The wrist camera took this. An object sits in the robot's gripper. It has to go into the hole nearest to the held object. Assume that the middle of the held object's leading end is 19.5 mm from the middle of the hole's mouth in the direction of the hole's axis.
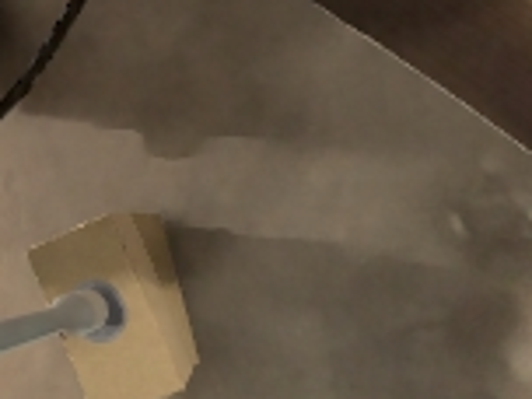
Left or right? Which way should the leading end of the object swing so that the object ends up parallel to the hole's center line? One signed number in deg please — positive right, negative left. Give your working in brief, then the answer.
Leading end at [89, 309]
50 mm back along its center line: [54, 316]
If it were straight, that would be at [59, 327]
The difference has a component of 5.0 px left
At about 3.2 px/mm, that's 5.0 / 3.2 = 1.6 mm
Its rear end leans asin(1.6 / 50) = 2° that way, so its leading end points right
=> -2
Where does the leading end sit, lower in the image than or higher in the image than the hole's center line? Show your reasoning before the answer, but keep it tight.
Leading end at [89, 309], hole at [97, 311]
Gap along the axis ≈ 19.5 mm
Pushed straight in, it lands at [99, 304]
Its miss has a component of 7.4 px toward the top of the picture
Scale that way ≈ 2.59 px/mm
Offset = 7.4 / 2.59 = 2.9 mm
=> Higher
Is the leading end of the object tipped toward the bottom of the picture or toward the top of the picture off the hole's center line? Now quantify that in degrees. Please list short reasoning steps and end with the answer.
Leading end at [89, 309]
50 mm back along its center line: [54, 316]
If it were straight, that would be at [59, 327]
The difference has a component of 11.0 px toward the top of the picture
At about 3.25 px/mm, that's 11.0 / 3.25 = 3.4 mm
Its rear end leans asin(3.4 / 50) = 4° that way, so its leading end points toward the bottom of the picture
=> Down, 4 degrees
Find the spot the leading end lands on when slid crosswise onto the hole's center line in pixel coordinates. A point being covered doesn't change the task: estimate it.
[88, 317]
